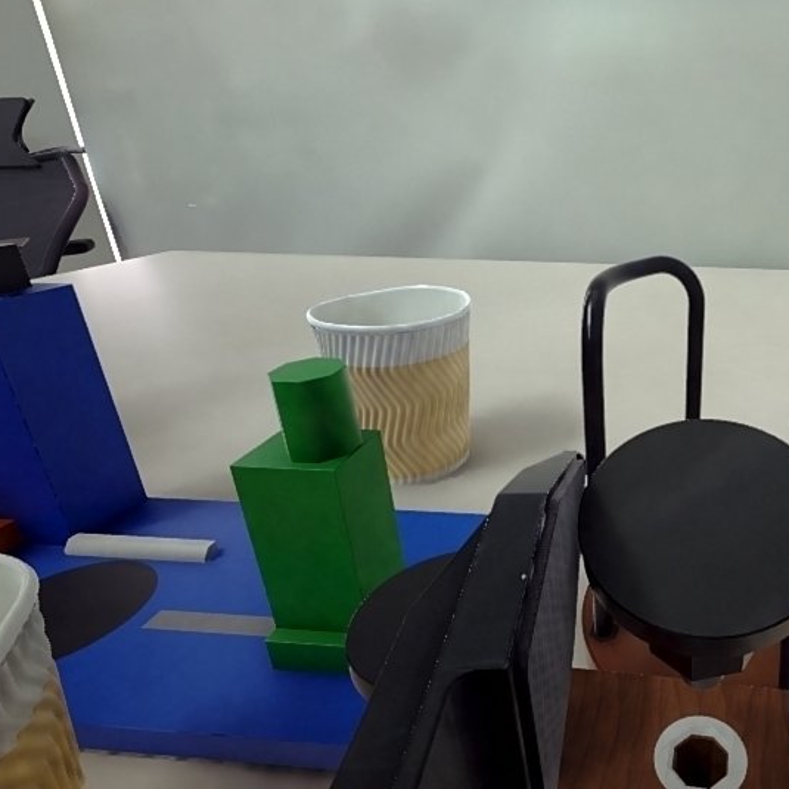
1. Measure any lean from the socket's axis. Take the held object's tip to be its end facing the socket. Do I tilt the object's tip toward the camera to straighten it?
Yes.
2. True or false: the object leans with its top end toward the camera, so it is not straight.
True
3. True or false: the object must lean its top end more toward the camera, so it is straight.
False
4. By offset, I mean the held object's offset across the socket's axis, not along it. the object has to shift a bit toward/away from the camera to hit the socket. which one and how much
toward, 6.1 mm
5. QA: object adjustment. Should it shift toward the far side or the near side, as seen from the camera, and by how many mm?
Near side, 6.1 mm
